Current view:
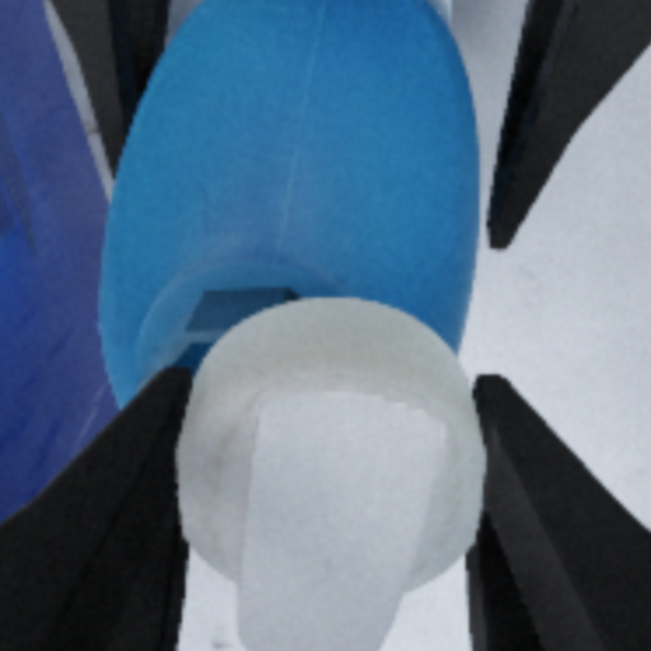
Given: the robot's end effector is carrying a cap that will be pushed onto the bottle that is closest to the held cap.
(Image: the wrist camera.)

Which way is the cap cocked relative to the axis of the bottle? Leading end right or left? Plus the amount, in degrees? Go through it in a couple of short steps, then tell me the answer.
Leading end at [330, 418]
20 mm back along its center line: [329, 541]
If it were straight, that would be at [312, 530]
The difference has a component of 19.4 px right
At about 10.65 px/mm, that's 19.4 / 10.65 = 1.8 mm
Its tail end leans asin(1.8 / 20) = 5° that way, so its leading end points left
Answer: left, 5°
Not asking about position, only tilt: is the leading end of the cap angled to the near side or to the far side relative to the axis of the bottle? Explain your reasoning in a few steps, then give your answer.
If it were straight, the cap would be seen about 33° from end-on
It's seen about 37° from end-on
Its tail end leans 37 - 33 = 4° to the far side, so its leading end points to the near side
Answer: near side
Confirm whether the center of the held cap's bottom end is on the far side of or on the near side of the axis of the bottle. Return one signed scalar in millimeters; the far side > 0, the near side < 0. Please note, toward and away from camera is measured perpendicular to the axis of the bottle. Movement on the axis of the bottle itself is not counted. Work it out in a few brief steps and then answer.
Leading end at [330, 418], bottle at [246, 423]
Gap along the axis ≈ 2.4 mm
Pushed straight on, it lands at [332, 407]
Its miss has a component of 35.3 px to the near side
Scale that way ≈ 7.22 px/mm
Offset = 35.3 / 7.22 = 4.9 mm
Answer: -4.9
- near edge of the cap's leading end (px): [362, 298]
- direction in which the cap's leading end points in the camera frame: [0.03, -0.30, 0.95]
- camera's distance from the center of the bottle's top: 11.7 cm
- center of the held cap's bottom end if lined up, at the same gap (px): [242, 434]
